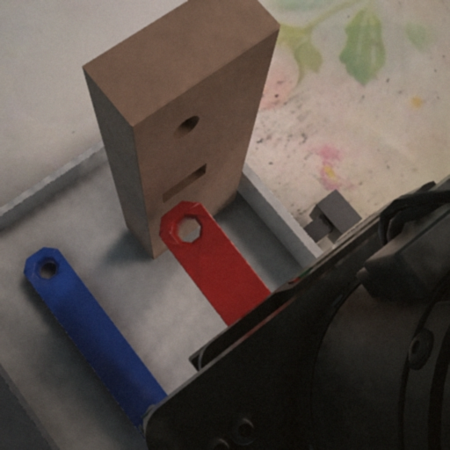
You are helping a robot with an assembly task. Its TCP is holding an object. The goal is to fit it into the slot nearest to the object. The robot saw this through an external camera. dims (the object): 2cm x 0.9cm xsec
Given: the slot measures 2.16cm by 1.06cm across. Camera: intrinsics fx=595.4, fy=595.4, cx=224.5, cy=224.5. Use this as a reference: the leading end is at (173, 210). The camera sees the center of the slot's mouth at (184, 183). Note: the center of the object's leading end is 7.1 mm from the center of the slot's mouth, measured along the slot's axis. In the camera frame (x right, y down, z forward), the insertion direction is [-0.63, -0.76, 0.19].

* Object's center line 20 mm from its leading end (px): (205, 251)
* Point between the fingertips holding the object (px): (293, 368)
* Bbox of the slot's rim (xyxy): [162, 162, 206, 203]
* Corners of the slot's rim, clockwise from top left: (162, 194), (206, 162), (205, 173), (162, 203)
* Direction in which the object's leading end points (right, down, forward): [-0.61, -0.78, 0.16]
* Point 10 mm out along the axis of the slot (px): (200, 202)
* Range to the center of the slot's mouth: 23.6 cm
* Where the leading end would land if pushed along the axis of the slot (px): (162, 196)

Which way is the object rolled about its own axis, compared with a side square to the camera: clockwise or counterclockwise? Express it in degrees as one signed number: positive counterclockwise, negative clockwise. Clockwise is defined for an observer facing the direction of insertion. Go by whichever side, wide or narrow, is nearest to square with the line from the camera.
4

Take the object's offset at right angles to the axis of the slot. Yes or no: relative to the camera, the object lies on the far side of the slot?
No

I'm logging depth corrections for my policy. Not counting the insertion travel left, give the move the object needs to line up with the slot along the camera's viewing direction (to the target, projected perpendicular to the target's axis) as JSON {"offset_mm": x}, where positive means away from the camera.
{"offset_mm": 5.0}

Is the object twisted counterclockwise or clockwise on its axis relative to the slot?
Counterclockwise

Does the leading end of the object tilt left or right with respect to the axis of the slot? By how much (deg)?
1 degree right

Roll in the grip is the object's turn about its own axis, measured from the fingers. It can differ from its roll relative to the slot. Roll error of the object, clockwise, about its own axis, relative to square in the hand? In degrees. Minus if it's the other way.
-15
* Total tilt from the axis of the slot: 2 degrees
